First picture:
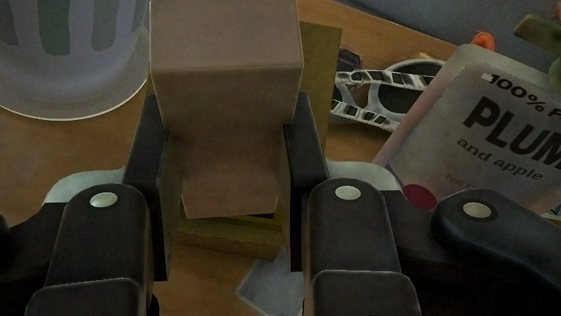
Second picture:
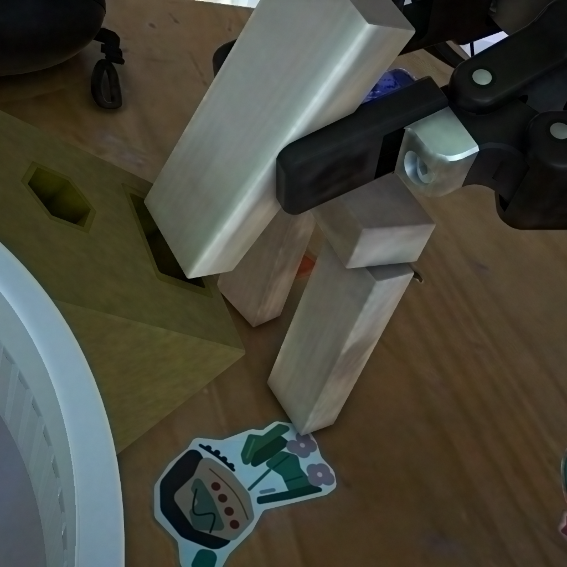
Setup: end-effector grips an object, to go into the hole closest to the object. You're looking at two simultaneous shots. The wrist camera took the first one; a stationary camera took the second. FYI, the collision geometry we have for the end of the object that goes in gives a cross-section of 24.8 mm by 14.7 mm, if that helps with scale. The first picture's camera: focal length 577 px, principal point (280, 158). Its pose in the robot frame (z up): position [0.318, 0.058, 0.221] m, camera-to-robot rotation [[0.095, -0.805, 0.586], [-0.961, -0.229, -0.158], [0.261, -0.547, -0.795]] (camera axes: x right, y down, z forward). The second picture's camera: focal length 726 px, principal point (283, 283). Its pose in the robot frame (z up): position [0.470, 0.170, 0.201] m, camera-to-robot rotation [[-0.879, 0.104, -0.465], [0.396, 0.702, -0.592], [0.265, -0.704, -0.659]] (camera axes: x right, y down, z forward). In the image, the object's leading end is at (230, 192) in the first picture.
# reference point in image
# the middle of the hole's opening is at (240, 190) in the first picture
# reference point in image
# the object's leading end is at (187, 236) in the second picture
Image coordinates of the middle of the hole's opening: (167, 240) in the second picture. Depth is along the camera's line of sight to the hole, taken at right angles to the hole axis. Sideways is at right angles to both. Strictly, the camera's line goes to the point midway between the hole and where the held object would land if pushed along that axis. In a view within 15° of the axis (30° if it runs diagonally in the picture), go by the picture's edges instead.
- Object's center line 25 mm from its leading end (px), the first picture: (228, 155)
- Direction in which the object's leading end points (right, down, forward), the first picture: [-0.07, 0.41, 0.91]
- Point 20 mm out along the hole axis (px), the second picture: (221, 190)
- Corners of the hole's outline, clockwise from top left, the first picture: (199, 154), (290, 168), (281, 225), (189, 212)
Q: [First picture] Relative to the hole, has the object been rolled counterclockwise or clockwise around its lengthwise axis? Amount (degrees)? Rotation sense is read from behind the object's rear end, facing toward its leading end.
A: 12° counterclockwise
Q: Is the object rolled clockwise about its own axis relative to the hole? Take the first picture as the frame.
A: No
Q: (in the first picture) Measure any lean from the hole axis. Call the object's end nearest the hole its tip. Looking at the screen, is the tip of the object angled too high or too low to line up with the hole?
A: Too low
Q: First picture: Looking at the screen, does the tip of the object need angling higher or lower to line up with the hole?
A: Higher
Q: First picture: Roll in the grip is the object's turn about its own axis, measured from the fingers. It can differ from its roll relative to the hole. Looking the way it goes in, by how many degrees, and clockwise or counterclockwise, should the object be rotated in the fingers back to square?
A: It should be rotated 2° clockwise back to square.
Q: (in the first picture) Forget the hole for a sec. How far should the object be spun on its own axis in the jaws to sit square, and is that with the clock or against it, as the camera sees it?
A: 2 degrees with the clock
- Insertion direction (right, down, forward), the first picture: [-0.09, 0.05, 0.99]
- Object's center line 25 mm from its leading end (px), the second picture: (232, 169)
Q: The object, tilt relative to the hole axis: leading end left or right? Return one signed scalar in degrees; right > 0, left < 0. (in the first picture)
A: 1
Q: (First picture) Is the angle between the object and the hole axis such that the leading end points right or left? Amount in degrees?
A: 1° right
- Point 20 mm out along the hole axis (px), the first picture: (241, 190)
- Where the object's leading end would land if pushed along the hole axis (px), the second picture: (173, 249)
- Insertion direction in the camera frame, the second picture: [-0.73, 0.59, 0.35]
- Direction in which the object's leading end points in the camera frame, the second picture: [-0.50, 0.58, 0.64]
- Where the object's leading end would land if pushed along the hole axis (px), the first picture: (229, 191)
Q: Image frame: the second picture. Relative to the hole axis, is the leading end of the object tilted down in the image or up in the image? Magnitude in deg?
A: 11° down
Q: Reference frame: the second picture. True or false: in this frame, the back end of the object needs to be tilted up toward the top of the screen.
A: False
